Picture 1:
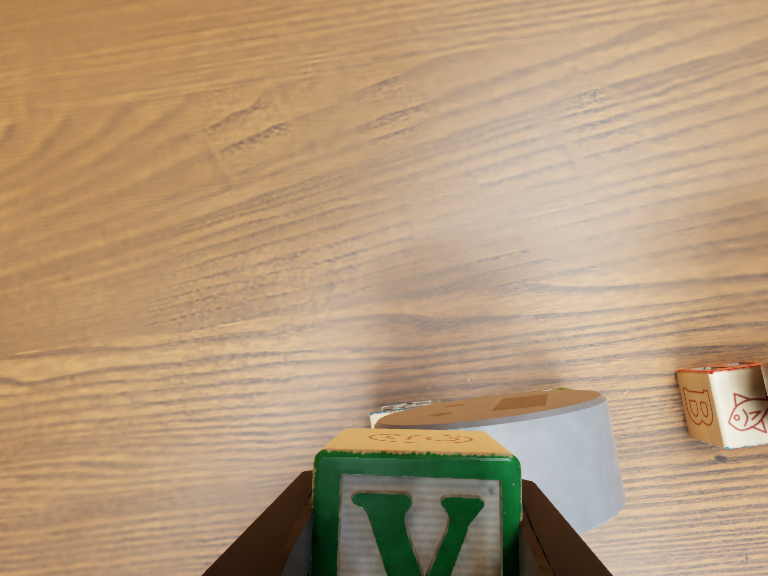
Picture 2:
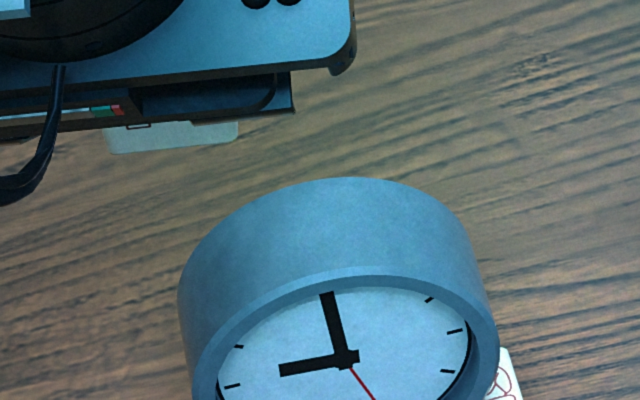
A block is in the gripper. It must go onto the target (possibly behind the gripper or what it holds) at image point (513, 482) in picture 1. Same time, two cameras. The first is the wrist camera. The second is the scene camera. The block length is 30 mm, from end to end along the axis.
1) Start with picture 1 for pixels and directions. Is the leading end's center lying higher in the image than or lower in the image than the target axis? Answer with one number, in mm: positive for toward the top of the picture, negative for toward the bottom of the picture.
+3.7
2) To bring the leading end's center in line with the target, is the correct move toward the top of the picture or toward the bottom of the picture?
down
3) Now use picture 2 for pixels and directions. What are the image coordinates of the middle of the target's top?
(313, 226)
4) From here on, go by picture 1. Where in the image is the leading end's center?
(414, 508)
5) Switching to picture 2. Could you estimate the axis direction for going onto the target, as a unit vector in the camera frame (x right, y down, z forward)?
[0.15, 0.69, 0.71]
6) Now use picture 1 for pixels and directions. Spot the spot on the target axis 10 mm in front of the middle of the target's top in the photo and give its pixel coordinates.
(520, 491)
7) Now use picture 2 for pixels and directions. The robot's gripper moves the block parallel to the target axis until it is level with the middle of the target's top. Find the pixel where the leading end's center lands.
(207, 228)
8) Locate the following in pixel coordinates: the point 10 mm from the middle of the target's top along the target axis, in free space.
(307, 197)
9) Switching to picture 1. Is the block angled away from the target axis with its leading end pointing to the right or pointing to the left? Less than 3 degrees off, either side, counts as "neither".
neither
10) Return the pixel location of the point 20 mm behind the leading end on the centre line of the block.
(415, 540)
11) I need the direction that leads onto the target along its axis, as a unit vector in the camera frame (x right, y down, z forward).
[0.06, 0.13, 0.99]
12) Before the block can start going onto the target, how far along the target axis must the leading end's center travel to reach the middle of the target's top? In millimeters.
40.6 mm
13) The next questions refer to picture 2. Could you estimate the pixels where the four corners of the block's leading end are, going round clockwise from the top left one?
(113, 70), (239, 55), (238, 143), (107, 158)
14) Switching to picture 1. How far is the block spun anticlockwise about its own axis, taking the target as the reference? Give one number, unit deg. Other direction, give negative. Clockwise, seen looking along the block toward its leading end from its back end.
-8.8
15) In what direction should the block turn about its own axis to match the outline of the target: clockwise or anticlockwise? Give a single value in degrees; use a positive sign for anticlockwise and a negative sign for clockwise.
+8.8
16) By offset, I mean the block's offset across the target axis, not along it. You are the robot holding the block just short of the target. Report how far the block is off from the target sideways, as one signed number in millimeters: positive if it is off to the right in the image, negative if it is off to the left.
-25.6 mm
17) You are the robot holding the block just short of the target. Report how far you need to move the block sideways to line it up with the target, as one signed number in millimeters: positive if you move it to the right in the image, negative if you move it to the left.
+25.6 mm
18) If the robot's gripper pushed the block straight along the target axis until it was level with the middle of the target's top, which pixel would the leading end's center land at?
(415, 466)
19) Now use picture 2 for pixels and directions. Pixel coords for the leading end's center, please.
(174, 106)
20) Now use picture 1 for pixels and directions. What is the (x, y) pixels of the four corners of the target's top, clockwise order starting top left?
(470, 424), (535, 415), (557, 541), (490, 550)
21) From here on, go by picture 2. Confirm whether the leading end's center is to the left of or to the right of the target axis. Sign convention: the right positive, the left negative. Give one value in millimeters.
-24.7
